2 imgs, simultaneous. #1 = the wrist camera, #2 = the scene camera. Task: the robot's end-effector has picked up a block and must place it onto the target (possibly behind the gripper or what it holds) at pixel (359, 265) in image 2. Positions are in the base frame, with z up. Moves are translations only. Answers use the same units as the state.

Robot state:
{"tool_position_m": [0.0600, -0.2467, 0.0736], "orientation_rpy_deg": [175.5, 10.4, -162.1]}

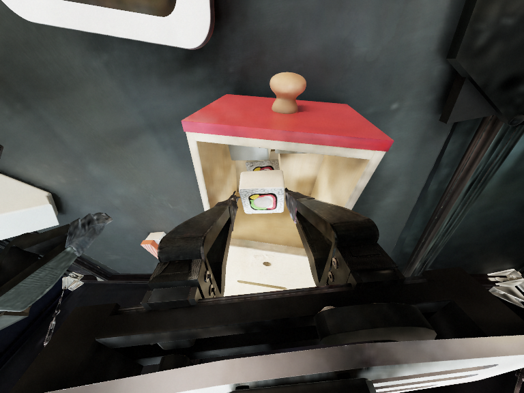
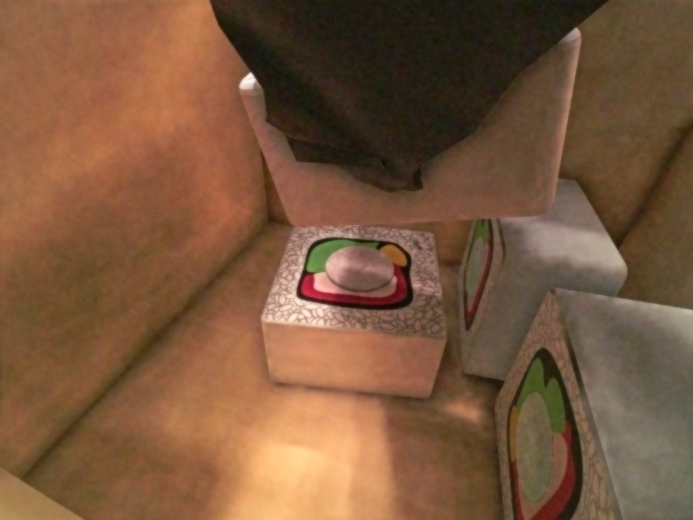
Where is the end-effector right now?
[0.0600, -0.2467, 0.0736]

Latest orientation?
[175.5, 10.4, -162.1]
